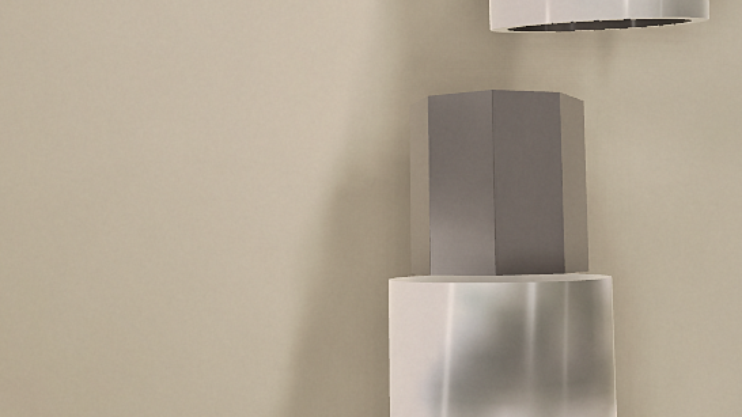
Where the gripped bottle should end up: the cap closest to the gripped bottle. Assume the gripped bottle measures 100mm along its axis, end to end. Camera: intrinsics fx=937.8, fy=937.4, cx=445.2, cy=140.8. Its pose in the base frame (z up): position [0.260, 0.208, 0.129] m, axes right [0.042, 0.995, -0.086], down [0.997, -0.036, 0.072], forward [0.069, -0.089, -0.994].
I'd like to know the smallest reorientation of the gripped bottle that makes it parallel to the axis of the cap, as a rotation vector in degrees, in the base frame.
[0, 10, 1]
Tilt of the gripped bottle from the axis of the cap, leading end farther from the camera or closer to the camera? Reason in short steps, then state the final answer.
If it were straight, the gripped bottle would be seen about 92° from end-on
It's seen about 82° from end-on
Its tail end leans 92 - 82 = 10° closer to the camera, so its leading end points farther from the camera
Answer: farther
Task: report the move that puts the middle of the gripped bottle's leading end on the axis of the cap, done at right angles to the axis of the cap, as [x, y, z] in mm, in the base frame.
[0.0, 12.1, -3.1]
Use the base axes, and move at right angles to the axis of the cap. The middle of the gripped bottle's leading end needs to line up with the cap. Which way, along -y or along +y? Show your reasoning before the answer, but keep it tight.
Move right ≈ 12.0 mm, along [0.00, 1.00, 0.02]
Move farther from the camera ≈ 3.3 mm, along [0.00, 0.02, -1.00]
y: 12.0 × 1.0 + 3.3 × 0.02 = 12.1 mm
Answer: +y
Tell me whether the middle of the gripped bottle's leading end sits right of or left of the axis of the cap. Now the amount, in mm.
left, 12.0 mm
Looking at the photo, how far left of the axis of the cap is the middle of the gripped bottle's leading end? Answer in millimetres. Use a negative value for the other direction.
12.0
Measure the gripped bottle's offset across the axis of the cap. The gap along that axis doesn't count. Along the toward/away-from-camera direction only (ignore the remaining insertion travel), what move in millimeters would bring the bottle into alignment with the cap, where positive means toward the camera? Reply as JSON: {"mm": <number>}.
{"mm": -3.3}
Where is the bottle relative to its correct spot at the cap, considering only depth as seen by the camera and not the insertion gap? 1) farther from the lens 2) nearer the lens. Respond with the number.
2
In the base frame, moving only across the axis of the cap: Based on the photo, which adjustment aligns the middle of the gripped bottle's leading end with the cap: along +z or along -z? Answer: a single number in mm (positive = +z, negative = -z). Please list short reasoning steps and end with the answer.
Move right ≈ 12.0 mm, along [0.00, 1.00, 0.02]
Move farther from the camera ≈ 3.3 mm, along [0.00, 0.02, -1.00]
z: 12.0 × 0.02 + 3.3 × -1.0 = -3.1 mm
Answer: -3.1
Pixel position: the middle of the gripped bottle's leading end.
[495, 103]
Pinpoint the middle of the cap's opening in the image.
[597, 25]
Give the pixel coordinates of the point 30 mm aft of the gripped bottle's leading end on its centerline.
[501, 370]
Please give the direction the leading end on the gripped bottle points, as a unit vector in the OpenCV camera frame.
[-0.02, -0.99, 0.11]
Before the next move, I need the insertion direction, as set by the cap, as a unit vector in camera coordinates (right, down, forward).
[-0.04, -1.00, -0.07]
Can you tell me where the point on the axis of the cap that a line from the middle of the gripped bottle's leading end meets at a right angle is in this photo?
[600, 98]
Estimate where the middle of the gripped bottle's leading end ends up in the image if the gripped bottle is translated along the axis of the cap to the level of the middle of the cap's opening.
[493, 29]
